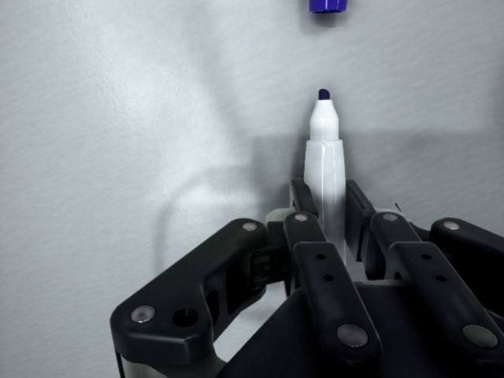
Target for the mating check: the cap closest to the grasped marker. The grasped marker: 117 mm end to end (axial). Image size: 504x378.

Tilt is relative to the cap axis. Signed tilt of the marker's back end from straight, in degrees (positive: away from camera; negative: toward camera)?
-10°
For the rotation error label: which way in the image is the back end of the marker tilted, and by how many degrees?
Right, 3°
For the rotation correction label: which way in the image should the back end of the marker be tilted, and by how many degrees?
Left, 3°
